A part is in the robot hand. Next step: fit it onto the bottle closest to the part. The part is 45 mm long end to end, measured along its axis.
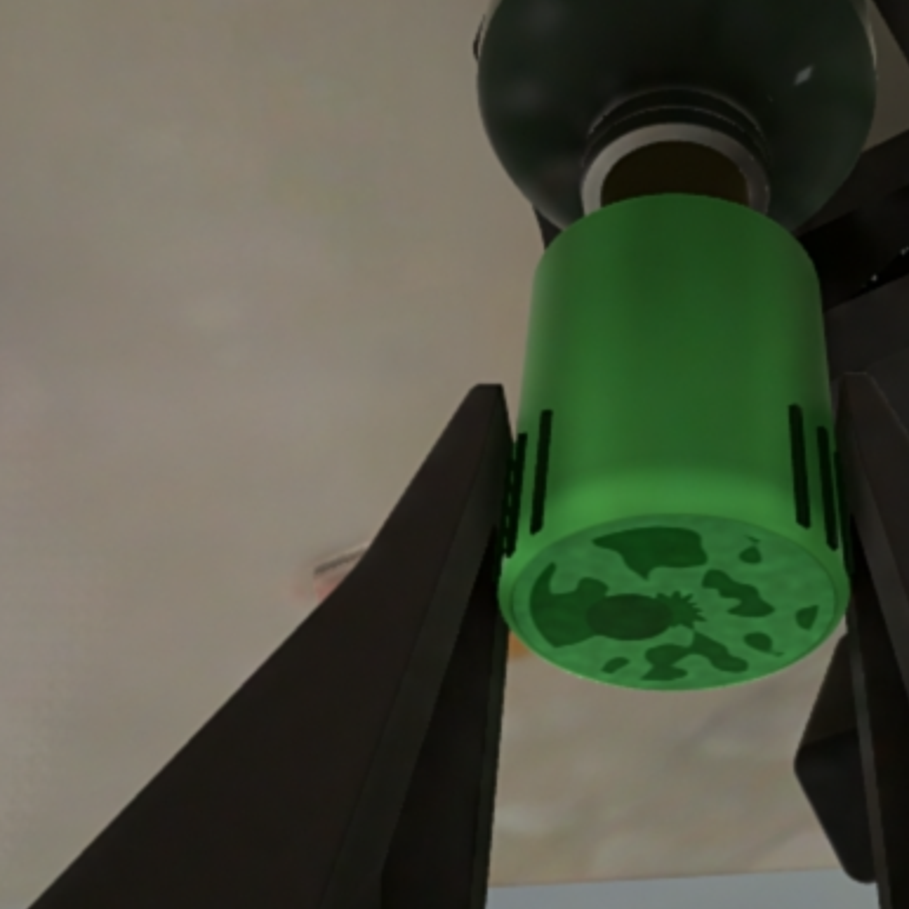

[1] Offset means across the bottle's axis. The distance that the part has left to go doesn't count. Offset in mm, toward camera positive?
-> -2.0 mm
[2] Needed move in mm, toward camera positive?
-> 2.0 mm
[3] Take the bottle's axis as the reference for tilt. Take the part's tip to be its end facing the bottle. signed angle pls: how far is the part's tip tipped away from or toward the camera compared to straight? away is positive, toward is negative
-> -5°
